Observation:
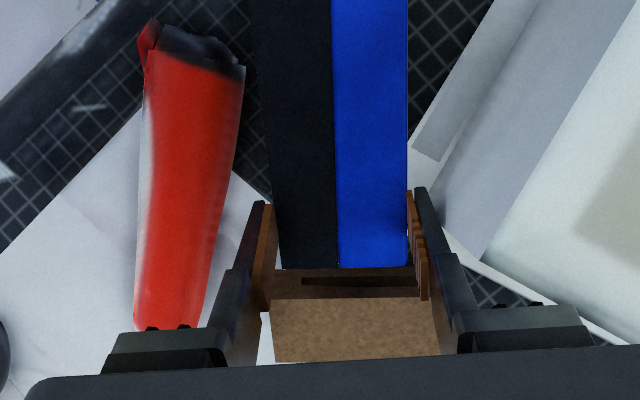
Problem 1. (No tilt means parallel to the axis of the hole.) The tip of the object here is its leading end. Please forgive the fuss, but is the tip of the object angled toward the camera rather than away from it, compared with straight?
Yes
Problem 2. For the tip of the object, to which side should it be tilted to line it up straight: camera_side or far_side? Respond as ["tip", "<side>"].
["tip", "far_side"]
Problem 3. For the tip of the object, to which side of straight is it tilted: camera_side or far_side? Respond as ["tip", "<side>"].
["tip", "camera_side"]
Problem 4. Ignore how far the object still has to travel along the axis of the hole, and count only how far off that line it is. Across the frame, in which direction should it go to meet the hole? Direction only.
right
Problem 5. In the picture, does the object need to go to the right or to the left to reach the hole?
It needs to go to the right.
